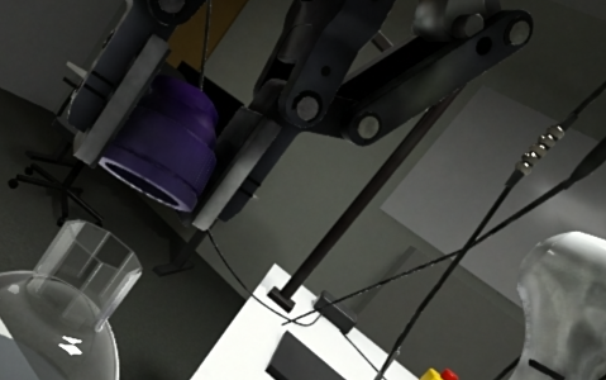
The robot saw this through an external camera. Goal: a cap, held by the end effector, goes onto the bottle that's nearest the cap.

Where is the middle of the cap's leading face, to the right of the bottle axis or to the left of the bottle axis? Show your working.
Lower end at (141, 185), bottle at (105, 245)
Gap along the axis ≈ 21.5 mm
Pushed straight on, it lands at (100, 244)
Its miss has a component of 5.2 px to the left
Scale that way ≈ 3.42 px/mm
Offset = 5.2 / 3.42 = 1.5 mm
=> left
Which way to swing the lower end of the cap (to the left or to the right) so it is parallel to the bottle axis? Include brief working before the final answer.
Lower end at (141, 185)
20 mm back along its center line: (175, 125)
If it were straight, that would be at (182, 126)
The difference has a component of 7.0 px to the left
At about 3.58 px/mm, that's 7.0 / 3.58 = 2.0 mm
Its tail end leans asin(2.0 / 20) = 6° that way, so its lower end points to the right
=> left
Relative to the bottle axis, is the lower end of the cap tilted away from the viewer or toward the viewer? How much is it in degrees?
toward, 18°
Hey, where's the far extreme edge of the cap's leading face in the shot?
(139, 191)
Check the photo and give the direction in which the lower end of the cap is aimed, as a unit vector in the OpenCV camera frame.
[-0.48, 0.87, -0.11]
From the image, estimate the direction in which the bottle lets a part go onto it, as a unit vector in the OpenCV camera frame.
[-0.58, 0.79, 0.20]
